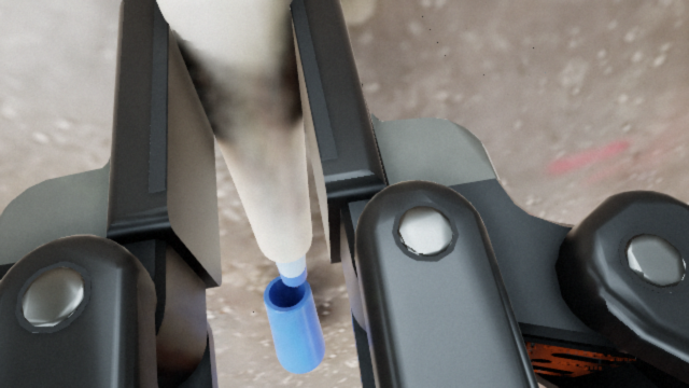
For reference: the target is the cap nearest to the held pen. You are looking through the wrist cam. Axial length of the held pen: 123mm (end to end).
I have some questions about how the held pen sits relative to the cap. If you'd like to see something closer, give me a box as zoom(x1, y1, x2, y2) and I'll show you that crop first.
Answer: zoom(240, 210, 360, 330)
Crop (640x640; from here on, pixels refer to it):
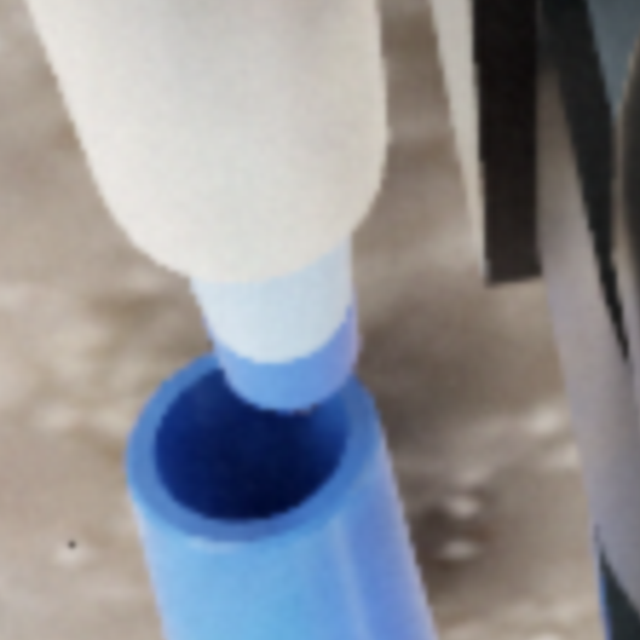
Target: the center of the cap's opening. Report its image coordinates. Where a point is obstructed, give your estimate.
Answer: (251,437)
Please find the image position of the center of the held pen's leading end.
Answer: (302,400)
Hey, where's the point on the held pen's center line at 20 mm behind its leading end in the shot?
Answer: (263,232)
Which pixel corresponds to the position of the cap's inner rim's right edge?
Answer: (348,411)
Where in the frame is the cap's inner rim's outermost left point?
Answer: (153,464)
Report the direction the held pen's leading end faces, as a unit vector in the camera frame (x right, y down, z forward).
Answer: [0.01, 0.59, 0.80]
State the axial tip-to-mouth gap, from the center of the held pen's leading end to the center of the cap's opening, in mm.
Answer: 2
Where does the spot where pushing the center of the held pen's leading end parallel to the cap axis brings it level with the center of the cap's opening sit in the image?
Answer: (307,424)
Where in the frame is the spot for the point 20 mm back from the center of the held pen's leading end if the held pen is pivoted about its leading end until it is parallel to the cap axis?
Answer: (249,163)
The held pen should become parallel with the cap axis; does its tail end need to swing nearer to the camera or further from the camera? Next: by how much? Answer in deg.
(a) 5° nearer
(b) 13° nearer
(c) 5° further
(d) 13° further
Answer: d
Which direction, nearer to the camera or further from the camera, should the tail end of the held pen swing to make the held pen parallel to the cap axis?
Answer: Further
